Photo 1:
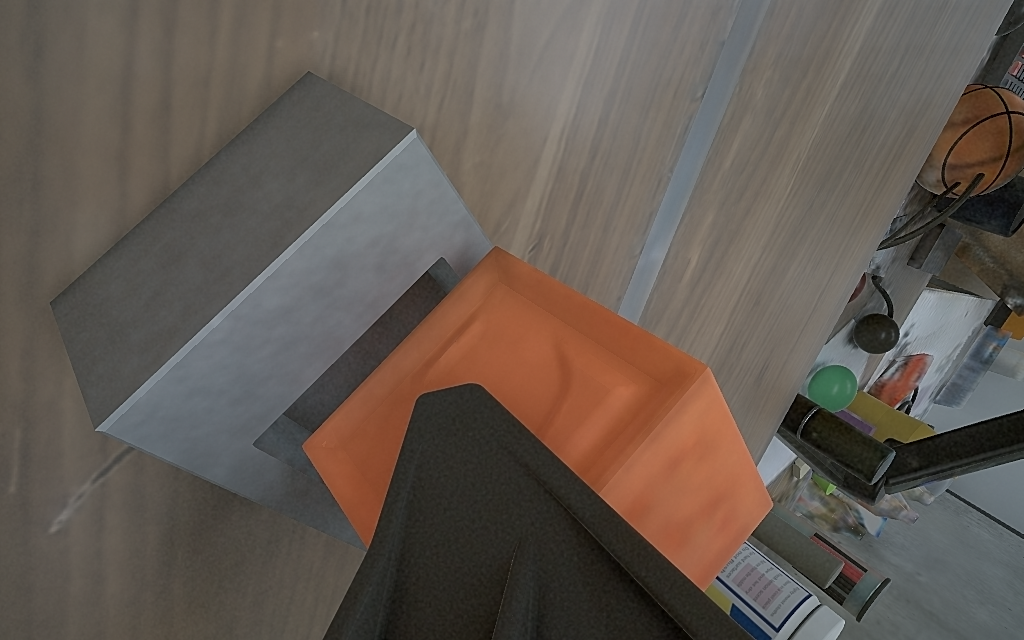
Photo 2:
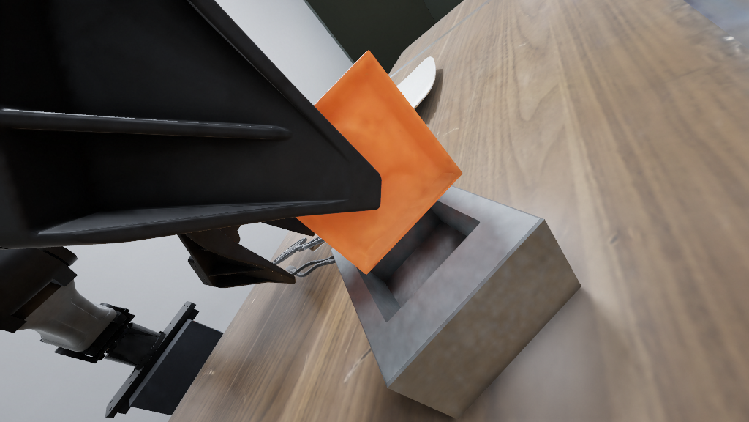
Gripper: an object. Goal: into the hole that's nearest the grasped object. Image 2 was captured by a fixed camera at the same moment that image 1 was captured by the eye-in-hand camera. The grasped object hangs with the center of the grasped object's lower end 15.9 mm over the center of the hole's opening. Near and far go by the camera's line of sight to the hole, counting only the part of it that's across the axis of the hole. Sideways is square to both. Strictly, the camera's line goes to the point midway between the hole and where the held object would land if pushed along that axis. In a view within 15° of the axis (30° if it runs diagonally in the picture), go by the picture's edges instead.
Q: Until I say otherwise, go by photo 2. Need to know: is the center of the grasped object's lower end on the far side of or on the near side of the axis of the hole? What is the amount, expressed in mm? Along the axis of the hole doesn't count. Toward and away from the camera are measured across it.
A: 4.6 mm to the far side
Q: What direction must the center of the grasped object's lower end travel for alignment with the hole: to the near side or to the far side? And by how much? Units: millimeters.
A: 4.6 mm to the near side
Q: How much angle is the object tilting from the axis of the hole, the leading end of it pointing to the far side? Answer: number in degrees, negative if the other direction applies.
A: -6
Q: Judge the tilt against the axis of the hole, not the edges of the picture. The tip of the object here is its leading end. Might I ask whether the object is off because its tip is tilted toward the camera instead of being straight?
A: Yes
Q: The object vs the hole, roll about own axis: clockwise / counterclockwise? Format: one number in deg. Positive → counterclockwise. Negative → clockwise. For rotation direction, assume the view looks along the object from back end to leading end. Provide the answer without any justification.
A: 0
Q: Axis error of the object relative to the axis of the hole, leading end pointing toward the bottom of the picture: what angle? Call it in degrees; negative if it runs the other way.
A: 1
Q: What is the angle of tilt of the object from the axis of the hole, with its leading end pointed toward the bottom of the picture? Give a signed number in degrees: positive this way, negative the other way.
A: 1
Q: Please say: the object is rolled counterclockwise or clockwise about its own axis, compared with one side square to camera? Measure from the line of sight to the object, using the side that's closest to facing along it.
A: Counterclockwise
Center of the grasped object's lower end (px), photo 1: [469, 407]
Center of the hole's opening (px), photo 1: [415, 403]
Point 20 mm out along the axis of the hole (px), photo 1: [462, 453]
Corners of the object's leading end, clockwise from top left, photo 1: [495, 243], [593, 378], [448, 540], [299, 445]
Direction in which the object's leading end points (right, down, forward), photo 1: [-0.58, -0.40, 0.71]
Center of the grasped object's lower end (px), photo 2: [391, 208]
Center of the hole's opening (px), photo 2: [402, 242]
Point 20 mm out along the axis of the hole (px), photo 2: [377, 218]
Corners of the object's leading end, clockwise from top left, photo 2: [407, 163], [464, 173], [366, 275], [343, 230]
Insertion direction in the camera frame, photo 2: [0.64, 0.61, 0.47]
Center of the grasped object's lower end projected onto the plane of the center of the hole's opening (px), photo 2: [410, 227]
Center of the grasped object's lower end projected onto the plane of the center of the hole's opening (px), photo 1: [431, 369]
